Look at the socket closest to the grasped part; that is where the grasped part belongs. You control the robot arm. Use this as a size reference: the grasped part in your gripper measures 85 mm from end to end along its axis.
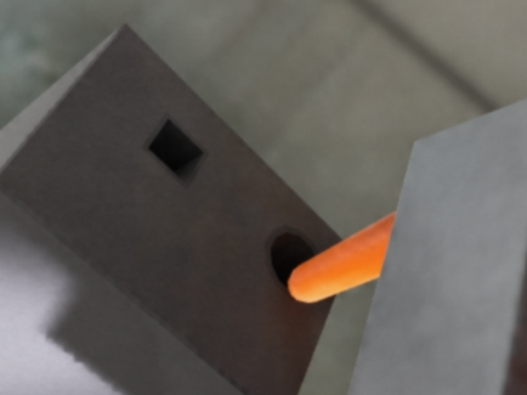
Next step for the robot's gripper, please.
Shift the grasped part 4 mm toward the top of the picture and 4 mm to the far side. Then guide it straight in.
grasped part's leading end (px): (298, 287)
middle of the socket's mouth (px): (295, 263)
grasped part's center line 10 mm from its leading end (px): (338, 268)
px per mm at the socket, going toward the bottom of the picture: 5.5
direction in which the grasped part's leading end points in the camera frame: [-0.73, 0.35, 0.59]
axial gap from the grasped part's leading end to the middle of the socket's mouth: 2 mm
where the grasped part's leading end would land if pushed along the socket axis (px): (291, 290)
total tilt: 0°
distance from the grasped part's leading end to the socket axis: 6 mm
